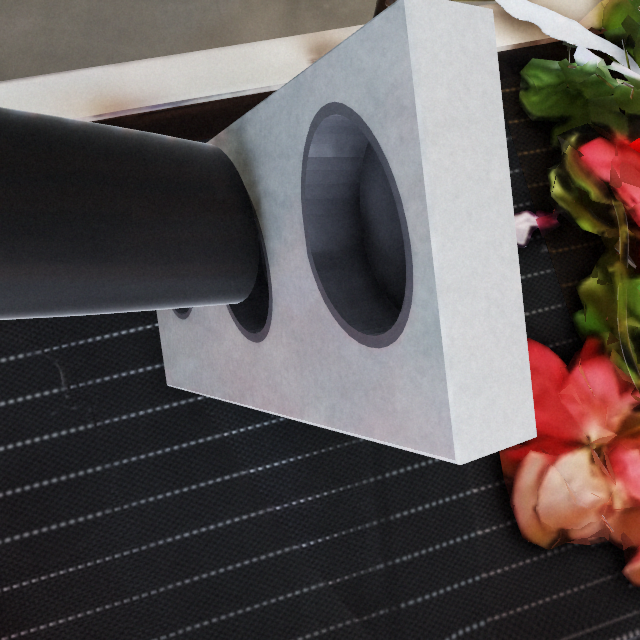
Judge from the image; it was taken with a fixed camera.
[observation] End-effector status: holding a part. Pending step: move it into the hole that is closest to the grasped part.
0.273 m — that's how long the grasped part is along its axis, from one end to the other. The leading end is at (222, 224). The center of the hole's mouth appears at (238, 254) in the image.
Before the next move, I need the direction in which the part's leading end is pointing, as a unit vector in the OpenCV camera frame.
[0.73, -0.07, 0.68]
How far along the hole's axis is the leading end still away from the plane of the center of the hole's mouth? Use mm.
4.8 mm
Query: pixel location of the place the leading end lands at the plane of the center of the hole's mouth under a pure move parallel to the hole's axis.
(239, 223)
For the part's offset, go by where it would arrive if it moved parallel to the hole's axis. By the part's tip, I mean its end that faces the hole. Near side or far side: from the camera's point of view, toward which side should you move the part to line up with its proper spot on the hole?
Far side
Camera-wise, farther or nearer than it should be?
Nearer
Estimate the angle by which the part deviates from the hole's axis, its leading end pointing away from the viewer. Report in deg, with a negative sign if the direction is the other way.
+11
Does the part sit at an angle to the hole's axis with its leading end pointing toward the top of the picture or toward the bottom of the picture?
down
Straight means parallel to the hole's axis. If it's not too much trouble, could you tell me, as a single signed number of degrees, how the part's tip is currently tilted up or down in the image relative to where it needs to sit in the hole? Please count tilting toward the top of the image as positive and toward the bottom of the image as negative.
-5°
